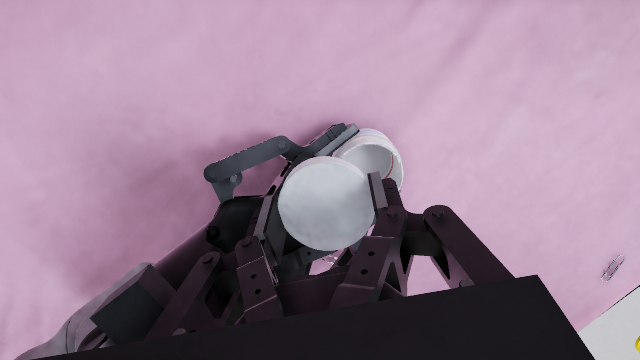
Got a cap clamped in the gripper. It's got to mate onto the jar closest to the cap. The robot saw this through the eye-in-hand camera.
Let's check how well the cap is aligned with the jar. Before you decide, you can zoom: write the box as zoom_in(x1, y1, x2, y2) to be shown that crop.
zoom_in(170, 30, 390, 250)
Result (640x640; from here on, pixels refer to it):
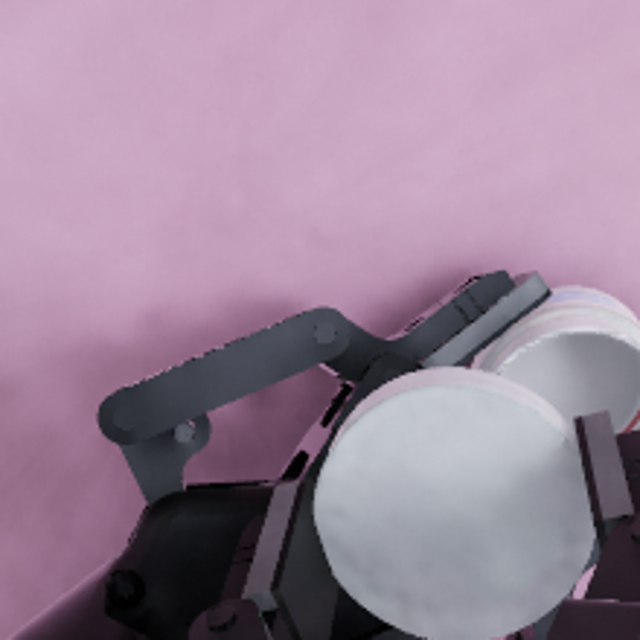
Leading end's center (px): (456, 493)
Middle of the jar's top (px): (576, 425)
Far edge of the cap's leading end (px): (474, 610)
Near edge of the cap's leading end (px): (437, 365)
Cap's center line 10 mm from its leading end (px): (452, 514)
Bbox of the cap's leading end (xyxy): [324, 365, 591, 610]
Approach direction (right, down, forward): [0.04, -0.29, 0.96]
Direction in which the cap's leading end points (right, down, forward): [0.09, -0.35, 0.93]
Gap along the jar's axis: 27 mm
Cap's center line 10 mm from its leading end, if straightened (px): (455, 511)
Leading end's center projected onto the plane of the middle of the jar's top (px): (458, 453)
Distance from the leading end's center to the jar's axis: 27 mm
